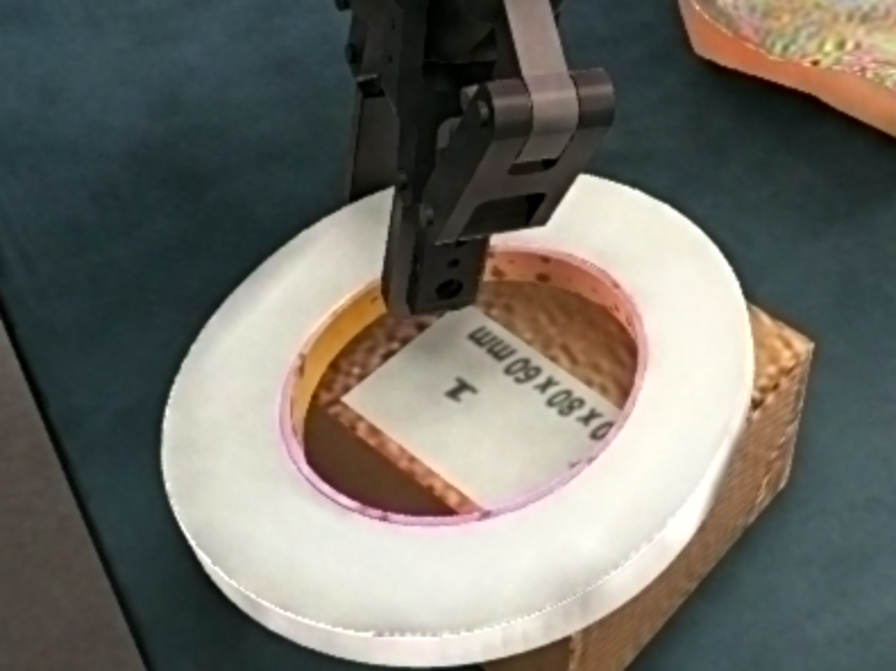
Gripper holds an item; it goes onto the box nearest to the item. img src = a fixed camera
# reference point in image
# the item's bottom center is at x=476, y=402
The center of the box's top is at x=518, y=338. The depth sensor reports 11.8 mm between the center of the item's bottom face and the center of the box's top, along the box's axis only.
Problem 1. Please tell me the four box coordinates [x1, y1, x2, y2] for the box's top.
[210, 128, 817, 603]
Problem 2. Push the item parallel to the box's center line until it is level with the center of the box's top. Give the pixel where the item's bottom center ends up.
x=478, y=436
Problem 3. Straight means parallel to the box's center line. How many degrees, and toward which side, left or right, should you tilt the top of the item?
4.0 degrees, right
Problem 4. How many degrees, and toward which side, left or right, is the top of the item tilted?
4.0 degrees, left
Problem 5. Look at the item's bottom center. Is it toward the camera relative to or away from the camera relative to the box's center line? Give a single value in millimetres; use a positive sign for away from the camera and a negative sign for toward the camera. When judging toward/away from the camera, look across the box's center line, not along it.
-26.3
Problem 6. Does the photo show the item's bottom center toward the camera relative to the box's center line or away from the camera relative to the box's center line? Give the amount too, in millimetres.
toward, 26.3 mm
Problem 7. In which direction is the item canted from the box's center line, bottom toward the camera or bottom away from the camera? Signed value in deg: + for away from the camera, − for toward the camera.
-1.3
